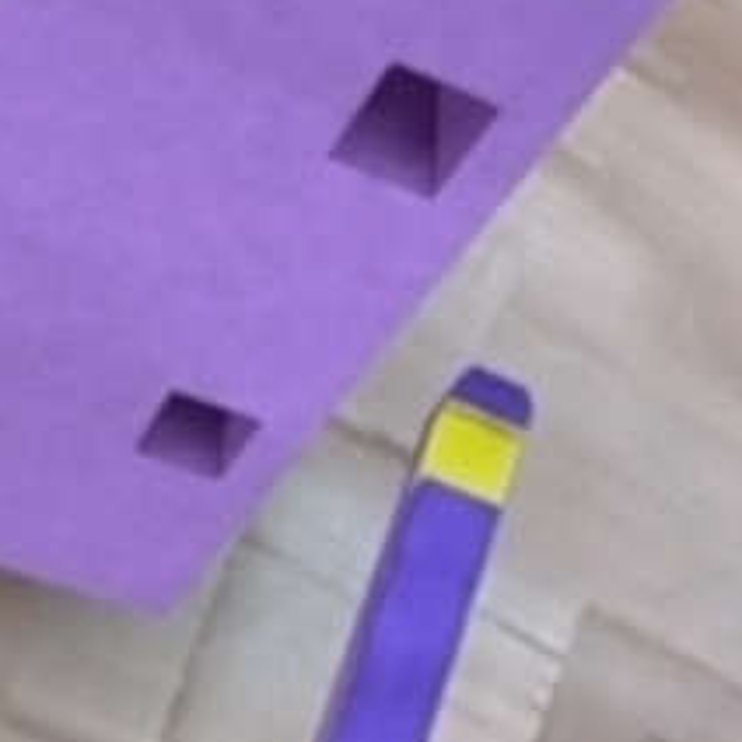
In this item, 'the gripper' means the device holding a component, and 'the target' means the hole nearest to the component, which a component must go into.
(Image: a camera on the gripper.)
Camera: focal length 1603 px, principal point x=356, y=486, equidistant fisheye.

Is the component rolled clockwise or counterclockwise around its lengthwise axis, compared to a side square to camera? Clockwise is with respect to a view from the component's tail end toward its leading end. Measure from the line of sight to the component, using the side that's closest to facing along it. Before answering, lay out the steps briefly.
Across its leading end, its midline runs from x=451, y=376 to x=521, y=407
Square to the camera, that would run from x=449, y=379 to x=523, y=404
So it's rolled about 10° clockwise
So: clockwise
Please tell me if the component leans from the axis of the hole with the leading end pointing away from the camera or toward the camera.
toward
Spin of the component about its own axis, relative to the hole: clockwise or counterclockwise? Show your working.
Across its leading end, its midline runs from x=451, y=376 to x=521, y=407
Matched to the hole, that would run from x=453, y=374 to x=519, y=409
So it's rolled about 9° counterclockwise
So: counterclockwise
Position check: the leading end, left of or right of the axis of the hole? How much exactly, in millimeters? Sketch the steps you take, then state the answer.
Leading end at x=486, y=392, hole at x=413, y=132
Gap along the axis ≈ 26.7 mm
Pushed straight in, it lands at x=489, y=145
Its miss has a component of 76.8 px right
Scale that way ≈ 12.03 px/mm
Offset = 76.8 / 12.03 = 6.4 mm
So: right, 6.4 mm
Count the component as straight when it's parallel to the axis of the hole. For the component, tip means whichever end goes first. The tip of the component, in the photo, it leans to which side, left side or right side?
right
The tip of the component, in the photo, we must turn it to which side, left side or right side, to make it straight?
left
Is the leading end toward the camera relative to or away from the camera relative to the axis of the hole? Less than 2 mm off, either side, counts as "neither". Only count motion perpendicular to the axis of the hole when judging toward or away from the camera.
neither
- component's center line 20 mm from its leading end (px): x=404, y=638
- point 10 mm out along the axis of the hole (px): x=408, y=216
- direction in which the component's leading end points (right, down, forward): [0.31, -0.85, 0.43]
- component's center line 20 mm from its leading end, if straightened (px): x=481, y=630
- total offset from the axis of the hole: 6.5 mm
